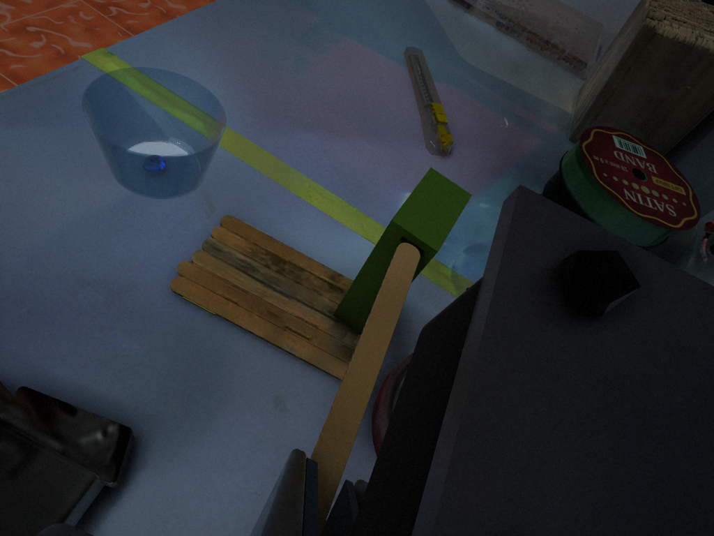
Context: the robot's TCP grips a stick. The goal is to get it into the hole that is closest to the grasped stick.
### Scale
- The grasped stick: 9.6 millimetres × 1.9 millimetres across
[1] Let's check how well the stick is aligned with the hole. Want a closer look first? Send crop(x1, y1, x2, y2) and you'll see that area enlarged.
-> crop(330, 190, 470, 330)
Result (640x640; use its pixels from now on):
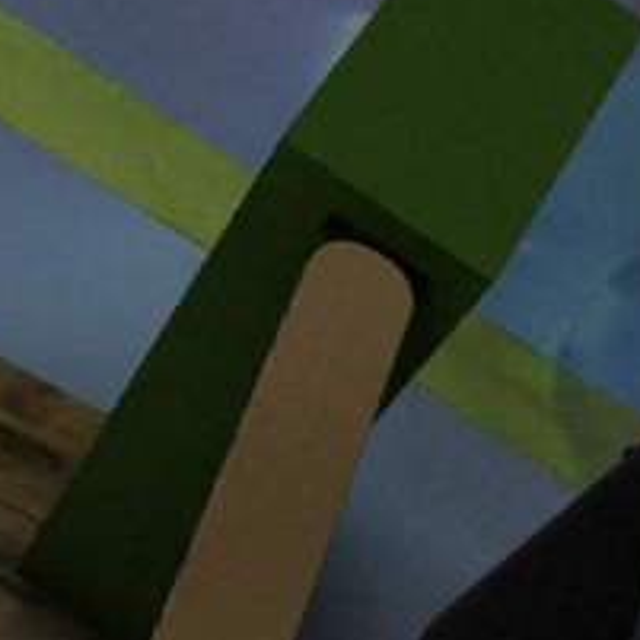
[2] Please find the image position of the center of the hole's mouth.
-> (376, 256)
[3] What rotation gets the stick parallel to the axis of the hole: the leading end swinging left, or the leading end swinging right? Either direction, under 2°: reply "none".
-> Right
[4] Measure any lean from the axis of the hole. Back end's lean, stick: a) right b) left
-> a
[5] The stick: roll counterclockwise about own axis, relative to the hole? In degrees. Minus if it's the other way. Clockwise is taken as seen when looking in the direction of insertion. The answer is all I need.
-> -1
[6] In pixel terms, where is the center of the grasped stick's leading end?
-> (371, 256)
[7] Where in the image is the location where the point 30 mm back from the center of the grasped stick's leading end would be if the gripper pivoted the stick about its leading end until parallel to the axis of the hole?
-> (208, 501)
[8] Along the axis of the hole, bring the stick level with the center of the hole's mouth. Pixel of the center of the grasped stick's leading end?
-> (391, 226)
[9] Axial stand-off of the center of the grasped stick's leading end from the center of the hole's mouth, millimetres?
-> 4 mm
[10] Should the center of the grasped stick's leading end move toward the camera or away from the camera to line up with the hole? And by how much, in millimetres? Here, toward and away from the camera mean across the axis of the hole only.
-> Away, 4 mm
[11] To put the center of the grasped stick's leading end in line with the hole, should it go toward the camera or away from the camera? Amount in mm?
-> Away, 4 mm
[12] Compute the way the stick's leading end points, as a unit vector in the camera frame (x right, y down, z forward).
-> [0.34, -0.73, 0.59]
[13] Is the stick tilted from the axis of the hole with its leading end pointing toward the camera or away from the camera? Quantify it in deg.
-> Toward, 1°
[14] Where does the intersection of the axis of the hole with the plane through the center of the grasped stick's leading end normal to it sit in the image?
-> (356, 286)
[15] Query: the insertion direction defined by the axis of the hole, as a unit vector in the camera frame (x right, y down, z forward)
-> [0.48, -0.65, 0.59]
